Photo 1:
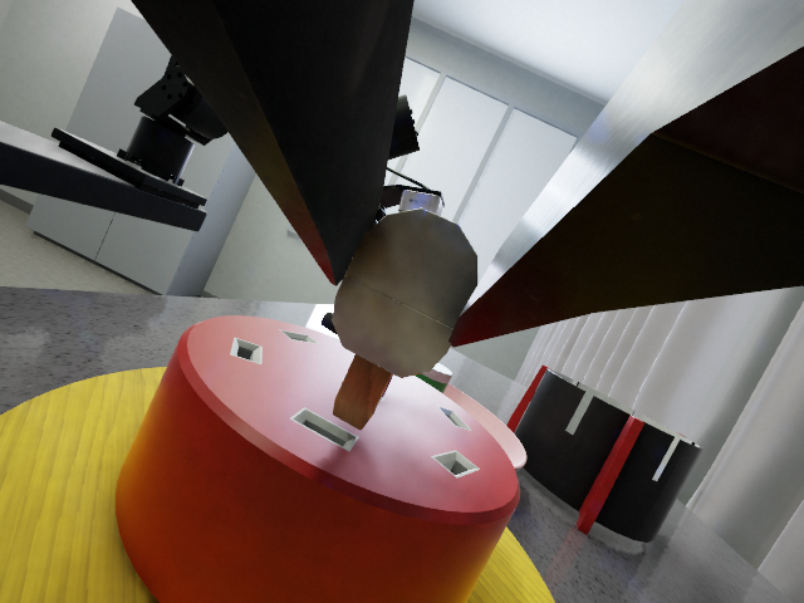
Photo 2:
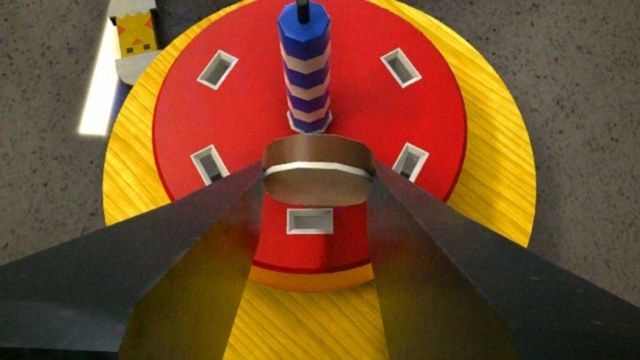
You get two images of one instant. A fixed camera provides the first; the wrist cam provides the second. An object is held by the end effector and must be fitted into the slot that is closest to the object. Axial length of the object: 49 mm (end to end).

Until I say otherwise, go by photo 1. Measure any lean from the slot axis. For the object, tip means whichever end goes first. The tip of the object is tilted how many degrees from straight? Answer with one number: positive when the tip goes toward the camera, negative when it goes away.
-4°
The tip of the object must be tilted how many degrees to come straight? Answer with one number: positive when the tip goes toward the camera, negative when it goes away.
+4°
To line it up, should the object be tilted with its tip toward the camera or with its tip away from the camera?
Tilt it 4° with its tip toward the camera.
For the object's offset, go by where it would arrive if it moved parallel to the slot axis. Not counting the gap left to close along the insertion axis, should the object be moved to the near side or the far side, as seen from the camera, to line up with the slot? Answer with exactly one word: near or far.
near
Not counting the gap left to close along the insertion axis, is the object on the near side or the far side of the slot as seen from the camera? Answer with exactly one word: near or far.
far
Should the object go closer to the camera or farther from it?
Closer
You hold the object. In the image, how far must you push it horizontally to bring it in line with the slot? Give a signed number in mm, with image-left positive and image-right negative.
+3.6 mm
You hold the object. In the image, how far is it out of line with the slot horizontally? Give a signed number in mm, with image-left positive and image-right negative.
-3.6 mm
